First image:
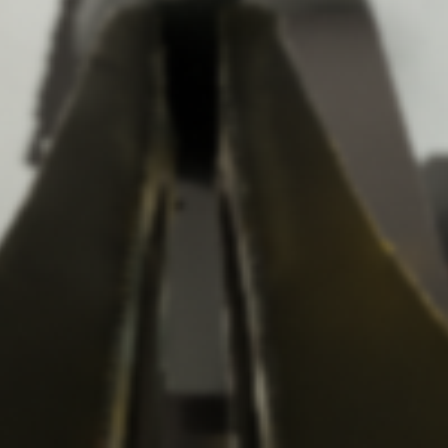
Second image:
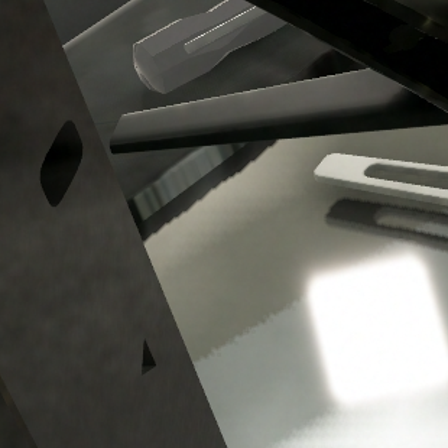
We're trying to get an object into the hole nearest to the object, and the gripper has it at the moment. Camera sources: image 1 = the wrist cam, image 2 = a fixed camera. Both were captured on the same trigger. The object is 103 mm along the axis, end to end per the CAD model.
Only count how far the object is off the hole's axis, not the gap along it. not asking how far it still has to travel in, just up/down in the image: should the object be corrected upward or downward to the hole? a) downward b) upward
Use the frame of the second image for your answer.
a

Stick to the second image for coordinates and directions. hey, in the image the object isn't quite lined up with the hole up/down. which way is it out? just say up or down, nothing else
up

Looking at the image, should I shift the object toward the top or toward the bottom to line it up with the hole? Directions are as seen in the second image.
Shift it toward the bottom of the image.

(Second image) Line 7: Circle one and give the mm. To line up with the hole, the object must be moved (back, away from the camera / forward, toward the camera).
Forward, toward the camera, 3 mm
